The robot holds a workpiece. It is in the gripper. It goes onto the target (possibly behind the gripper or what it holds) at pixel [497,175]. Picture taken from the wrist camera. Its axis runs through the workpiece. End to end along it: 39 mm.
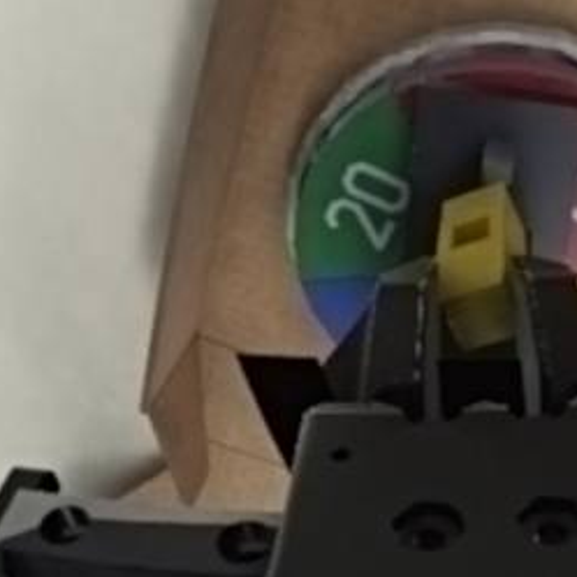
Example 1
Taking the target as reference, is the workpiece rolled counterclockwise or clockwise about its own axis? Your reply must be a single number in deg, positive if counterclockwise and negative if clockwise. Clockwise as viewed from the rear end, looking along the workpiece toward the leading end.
30
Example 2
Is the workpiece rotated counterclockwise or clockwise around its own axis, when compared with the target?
counterclockwise
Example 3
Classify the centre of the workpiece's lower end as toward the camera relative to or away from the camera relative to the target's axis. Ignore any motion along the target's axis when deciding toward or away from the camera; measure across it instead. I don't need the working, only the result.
away
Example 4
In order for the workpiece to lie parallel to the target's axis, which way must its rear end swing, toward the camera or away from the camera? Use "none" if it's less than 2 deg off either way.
none
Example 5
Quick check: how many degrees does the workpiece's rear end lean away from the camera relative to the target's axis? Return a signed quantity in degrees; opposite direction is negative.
-1
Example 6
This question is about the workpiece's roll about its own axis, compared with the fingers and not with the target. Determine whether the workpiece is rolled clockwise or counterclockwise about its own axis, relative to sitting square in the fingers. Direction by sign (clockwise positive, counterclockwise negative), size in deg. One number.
-20
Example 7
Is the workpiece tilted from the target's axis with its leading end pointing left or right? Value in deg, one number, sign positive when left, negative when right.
2
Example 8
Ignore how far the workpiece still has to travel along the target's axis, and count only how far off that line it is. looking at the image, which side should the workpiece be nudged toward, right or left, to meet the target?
right
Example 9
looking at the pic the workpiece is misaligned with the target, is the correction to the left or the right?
to the right
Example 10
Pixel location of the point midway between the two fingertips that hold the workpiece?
x=474, y=267
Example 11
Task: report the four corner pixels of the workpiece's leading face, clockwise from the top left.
x=443, y=202, x=502, y=180, x=524, y=233, x=467, y=253
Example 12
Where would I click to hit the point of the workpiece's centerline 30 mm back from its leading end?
x=482, y=291
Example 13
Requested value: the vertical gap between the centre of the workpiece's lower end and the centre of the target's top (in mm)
3 mm
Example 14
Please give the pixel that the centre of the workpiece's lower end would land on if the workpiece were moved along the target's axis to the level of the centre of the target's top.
x=484, y=211
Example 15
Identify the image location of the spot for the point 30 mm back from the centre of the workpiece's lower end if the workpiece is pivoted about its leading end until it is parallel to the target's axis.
x=477, y=292
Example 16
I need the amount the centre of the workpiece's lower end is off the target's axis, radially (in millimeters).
10 mm
